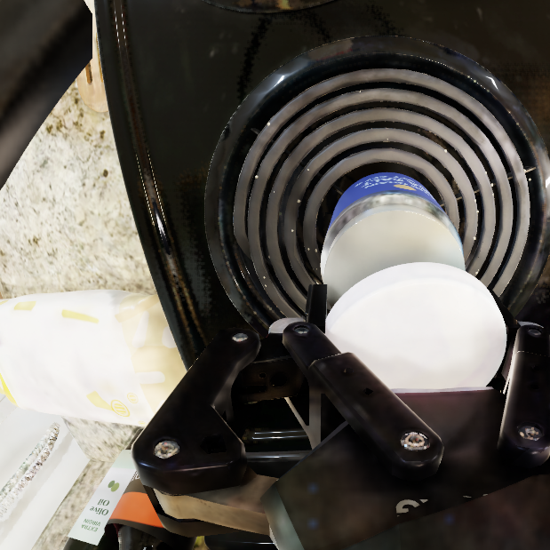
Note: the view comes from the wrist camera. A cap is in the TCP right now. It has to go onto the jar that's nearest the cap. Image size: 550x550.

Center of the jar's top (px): (395, 280)
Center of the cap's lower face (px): (411, 342)
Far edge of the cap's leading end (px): (422, 401)
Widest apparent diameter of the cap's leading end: 181 px
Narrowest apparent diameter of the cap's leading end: 138 px
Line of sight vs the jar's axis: 23.1 degrees
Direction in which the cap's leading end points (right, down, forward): [-0.02, -0.43, 0.90]
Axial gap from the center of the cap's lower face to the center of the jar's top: 25.8 mm
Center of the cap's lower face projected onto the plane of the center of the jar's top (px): (405, 310)
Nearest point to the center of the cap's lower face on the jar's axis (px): (401, 308)

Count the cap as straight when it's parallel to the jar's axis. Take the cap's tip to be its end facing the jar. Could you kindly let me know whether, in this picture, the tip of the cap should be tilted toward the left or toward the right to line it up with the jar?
The tip should be tilted toward the right.

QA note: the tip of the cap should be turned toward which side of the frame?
Right

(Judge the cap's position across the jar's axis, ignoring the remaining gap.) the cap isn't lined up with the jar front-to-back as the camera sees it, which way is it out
back, away from the camera

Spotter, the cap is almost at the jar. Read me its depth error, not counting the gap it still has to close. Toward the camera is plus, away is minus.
-14.3 mm

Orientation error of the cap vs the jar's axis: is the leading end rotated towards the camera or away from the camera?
Towards
